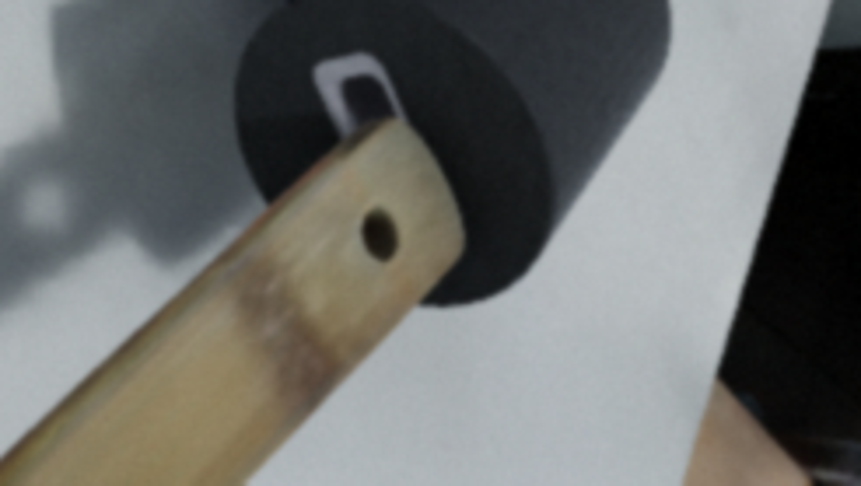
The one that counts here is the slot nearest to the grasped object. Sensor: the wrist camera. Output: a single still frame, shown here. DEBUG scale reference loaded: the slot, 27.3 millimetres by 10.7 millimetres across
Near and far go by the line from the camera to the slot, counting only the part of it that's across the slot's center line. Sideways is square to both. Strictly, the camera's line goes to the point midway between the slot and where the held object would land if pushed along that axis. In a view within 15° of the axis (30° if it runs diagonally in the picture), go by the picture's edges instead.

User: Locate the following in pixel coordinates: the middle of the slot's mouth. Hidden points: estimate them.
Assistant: [384, 153]

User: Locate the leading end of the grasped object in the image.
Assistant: [427, 172]

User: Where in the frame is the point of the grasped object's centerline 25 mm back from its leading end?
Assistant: [338, 258]

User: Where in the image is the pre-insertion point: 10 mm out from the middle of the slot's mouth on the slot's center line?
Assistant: [355, 184]

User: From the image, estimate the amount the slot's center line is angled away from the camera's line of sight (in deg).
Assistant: 40

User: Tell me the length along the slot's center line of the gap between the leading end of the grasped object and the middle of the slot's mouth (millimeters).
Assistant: 0.6

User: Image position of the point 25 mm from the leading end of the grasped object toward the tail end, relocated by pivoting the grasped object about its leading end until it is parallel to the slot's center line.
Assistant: [354, 257]

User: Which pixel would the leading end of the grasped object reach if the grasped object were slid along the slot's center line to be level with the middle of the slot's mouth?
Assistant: [428, 170]

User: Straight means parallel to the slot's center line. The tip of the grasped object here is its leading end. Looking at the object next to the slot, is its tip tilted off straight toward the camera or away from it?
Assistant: Its tip is tilted off toward the camera.

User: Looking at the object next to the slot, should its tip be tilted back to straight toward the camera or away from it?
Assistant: Its tip should be tilted back away from the camera.

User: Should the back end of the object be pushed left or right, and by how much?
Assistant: Right, 4°

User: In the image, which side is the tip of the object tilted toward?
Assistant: Right

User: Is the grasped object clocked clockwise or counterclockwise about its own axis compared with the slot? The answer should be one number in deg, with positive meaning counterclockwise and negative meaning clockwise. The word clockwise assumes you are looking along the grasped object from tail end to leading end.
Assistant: 5
